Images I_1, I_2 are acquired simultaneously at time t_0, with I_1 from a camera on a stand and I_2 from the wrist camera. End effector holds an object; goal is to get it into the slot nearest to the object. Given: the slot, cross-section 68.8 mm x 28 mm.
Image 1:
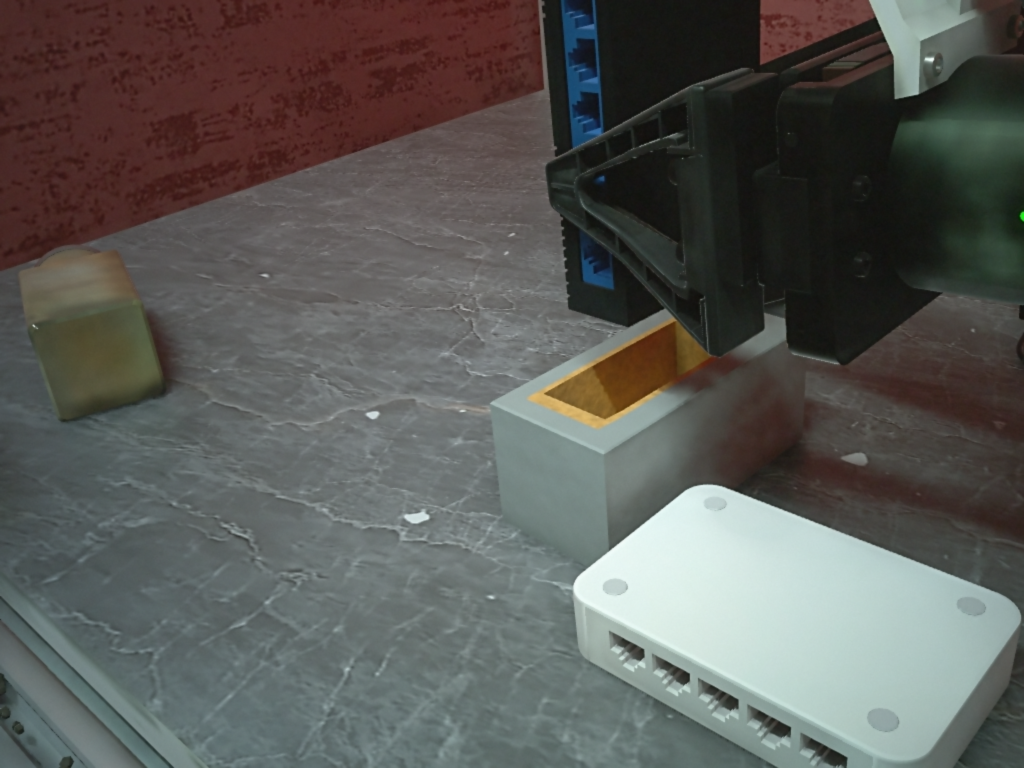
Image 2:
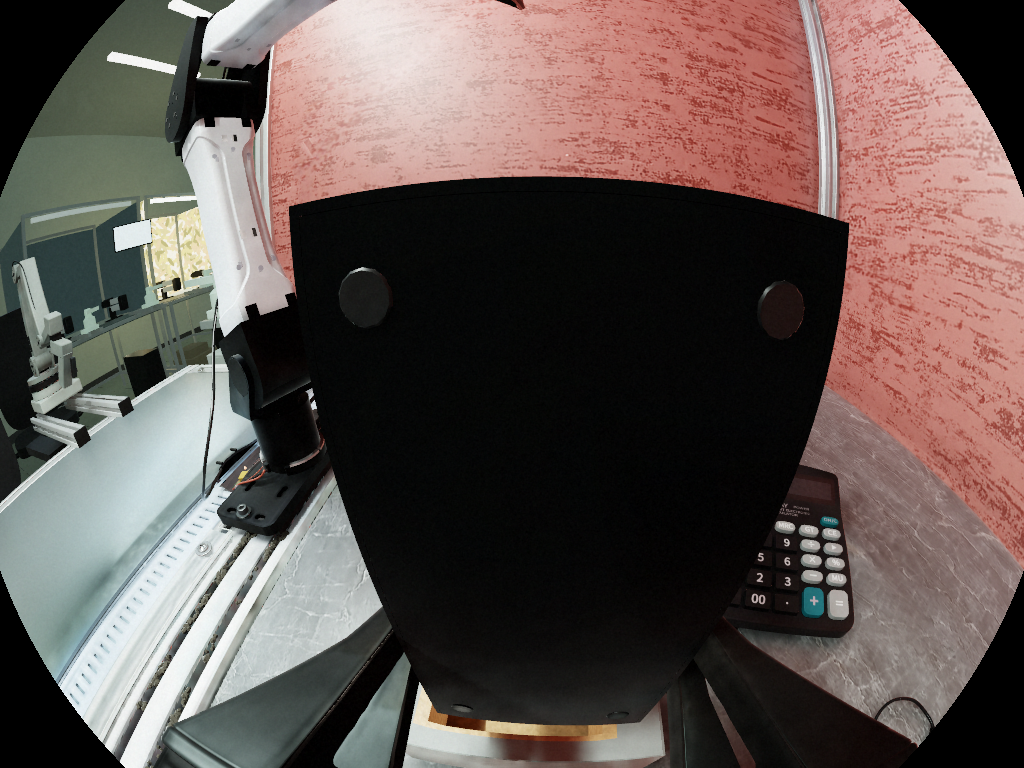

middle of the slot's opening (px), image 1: (643, 366)
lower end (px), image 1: (666, 282)
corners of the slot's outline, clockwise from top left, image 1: (542, 393), (674, 320), (738, 340), (606, 420)
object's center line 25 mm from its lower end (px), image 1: (663, 209)
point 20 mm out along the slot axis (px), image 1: (641, 312)
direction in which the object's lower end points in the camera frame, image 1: [0.11, 0.88, 0.45]
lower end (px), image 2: (540, 692)
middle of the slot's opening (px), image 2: (517, 704)
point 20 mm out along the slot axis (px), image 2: (516, 689)
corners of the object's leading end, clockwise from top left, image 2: (451, 653), (634, 661), (639, 722), (437, 712)
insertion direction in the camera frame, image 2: [0.01, 0.91, 0.40]
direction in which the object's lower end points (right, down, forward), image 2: [0.01, 0.92, 0.38]
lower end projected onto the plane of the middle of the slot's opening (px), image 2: (537, 712)
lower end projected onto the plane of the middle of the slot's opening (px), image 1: (667, 359)
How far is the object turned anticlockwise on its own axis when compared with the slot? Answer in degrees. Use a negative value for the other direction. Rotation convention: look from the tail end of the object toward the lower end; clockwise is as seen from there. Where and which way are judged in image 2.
0
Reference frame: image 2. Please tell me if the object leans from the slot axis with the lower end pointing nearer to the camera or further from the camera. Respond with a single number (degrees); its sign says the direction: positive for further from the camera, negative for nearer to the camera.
-1
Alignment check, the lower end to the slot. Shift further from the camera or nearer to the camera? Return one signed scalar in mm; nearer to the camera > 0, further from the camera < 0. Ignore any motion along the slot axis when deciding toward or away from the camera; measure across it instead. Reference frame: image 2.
-4
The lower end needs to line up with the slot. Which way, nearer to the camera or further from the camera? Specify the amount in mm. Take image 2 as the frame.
further, 4 mm
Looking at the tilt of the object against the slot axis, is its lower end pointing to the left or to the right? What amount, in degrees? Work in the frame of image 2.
0°
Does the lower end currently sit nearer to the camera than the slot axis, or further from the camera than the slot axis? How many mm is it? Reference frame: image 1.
further, 4 mm
